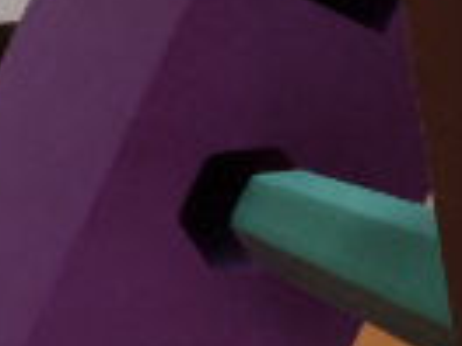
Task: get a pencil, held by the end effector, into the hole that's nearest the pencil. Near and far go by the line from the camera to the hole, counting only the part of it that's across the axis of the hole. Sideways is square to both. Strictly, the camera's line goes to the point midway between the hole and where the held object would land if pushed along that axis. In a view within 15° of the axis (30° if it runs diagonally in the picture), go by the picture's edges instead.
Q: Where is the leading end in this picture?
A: (279, 217)
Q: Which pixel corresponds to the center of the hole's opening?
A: (247, 211)
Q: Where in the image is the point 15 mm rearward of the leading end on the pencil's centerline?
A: (344, 243)
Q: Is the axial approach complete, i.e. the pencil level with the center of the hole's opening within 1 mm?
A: No
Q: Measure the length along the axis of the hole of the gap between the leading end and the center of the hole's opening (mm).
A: 11.7
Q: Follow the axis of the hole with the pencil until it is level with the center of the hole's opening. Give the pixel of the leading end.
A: (227, 189)
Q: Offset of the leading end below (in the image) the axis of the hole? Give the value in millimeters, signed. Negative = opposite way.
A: -0.8
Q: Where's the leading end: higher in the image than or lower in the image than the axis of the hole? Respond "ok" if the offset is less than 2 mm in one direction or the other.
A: ok
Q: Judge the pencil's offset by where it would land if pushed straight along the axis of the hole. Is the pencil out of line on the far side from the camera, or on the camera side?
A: On the camera side, 2.8 mm.
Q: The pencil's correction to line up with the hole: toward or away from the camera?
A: Away
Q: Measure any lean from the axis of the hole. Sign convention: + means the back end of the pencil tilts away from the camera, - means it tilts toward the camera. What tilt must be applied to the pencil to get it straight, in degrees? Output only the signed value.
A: +7
